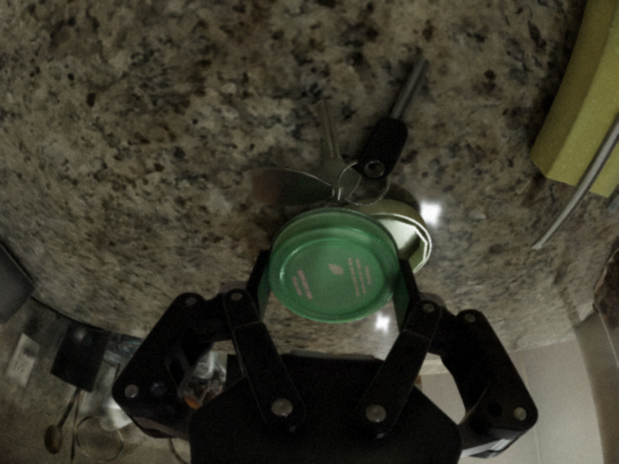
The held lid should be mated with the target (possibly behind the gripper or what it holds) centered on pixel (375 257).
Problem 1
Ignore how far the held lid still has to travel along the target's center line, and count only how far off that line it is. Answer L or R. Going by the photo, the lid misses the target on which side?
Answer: L
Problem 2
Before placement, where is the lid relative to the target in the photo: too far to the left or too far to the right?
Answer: It's too far to the left.
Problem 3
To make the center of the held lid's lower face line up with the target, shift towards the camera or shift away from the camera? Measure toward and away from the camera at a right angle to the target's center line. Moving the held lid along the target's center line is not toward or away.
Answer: away
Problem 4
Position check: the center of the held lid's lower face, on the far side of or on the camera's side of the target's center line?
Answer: camera's side
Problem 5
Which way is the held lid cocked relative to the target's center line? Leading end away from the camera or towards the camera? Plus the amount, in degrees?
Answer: 12 degrees away
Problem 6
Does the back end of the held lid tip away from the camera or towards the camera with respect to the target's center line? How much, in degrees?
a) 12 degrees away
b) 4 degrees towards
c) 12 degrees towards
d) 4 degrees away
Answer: c
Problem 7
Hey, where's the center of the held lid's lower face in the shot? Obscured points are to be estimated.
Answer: (333, 264)
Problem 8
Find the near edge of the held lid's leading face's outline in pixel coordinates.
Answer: (326, 206)
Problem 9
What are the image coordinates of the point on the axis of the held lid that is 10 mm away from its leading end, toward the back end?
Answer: (333, 276)
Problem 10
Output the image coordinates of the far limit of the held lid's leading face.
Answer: (338, 307)
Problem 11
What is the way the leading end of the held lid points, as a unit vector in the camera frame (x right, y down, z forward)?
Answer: [0.09, -0.56, 0.83]
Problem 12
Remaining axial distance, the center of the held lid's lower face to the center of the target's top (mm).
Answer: 8.4 mm
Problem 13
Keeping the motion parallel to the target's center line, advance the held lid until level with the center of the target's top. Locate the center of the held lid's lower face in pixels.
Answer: (333, 252)
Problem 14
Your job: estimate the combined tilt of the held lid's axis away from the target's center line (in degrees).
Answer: 12
